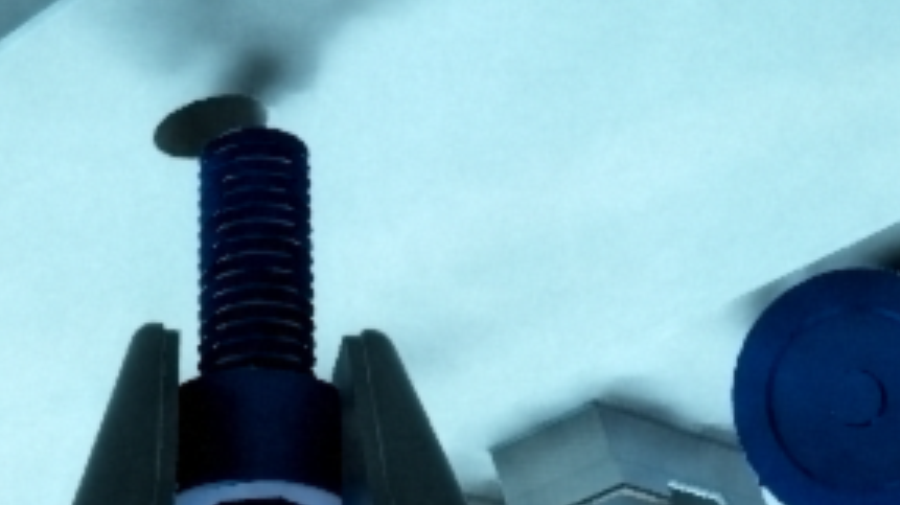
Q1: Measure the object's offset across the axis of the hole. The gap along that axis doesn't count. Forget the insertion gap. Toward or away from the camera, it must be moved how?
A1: Away from the camera
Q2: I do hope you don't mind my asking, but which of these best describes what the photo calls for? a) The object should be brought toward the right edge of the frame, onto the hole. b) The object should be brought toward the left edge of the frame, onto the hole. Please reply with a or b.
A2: b
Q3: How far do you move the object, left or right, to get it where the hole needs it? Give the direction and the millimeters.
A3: 2.7 mm left
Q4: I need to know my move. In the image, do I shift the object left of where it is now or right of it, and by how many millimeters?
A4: Left of it, 2.7 mm
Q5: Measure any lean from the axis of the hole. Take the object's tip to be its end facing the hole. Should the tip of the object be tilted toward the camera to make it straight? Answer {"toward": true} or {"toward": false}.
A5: {"toward": true}
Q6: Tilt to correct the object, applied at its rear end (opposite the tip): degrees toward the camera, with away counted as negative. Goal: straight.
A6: -4°
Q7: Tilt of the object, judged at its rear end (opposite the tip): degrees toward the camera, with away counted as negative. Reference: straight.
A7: 4°
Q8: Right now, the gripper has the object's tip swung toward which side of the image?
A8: Right
